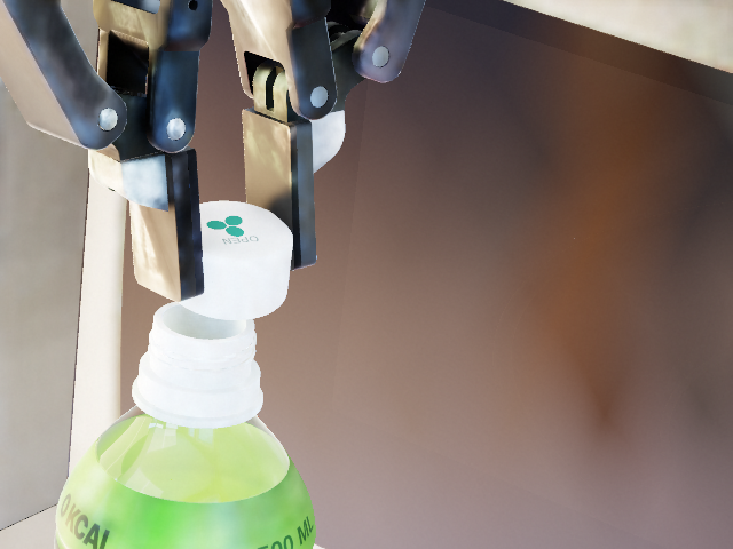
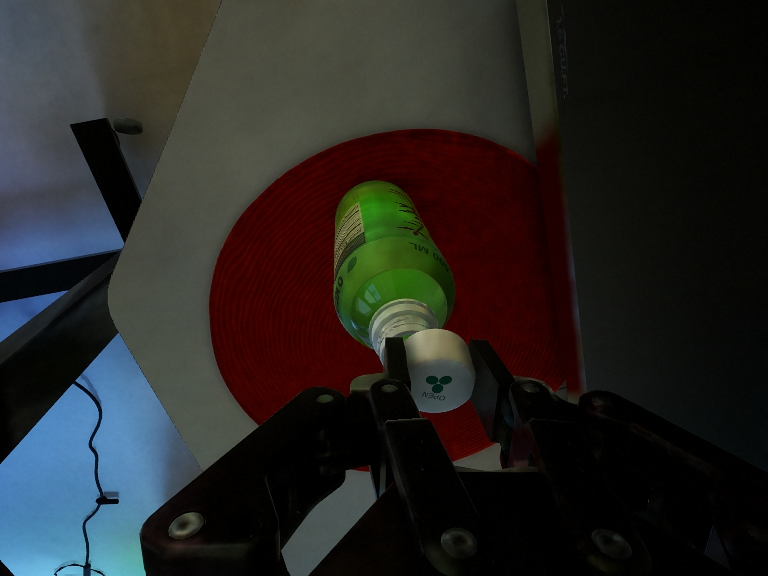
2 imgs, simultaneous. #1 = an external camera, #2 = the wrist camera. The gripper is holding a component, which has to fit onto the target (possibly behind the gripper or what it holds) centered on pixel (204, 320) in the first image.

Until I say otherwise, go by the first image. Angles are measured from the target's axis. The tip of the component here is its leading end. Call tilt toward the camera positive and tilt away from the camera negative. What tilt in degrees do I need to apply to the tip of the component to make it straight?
+7°
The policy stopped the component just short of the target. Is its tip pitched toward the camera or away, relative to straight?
Its tip is pitched away from the camera.
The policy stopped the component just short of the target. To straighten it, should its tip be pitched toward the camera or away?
Its tip should be pitched toward the camera.
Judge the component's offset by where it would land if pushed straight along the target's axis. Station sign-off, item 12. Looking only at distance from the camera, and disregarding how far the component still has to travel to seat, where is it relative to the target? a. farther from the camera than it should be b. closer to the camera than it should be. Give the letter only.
a
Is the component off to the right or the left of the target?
It's off to the right.
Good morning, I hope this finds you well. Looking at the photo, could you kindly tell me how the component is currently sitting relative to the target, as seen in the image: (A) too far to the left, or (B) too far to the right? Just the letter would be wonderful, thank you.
B
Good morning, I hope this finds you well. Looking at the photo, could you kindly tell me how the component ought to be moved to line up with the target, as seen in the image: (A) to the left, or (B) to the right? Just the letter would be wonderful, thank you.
A
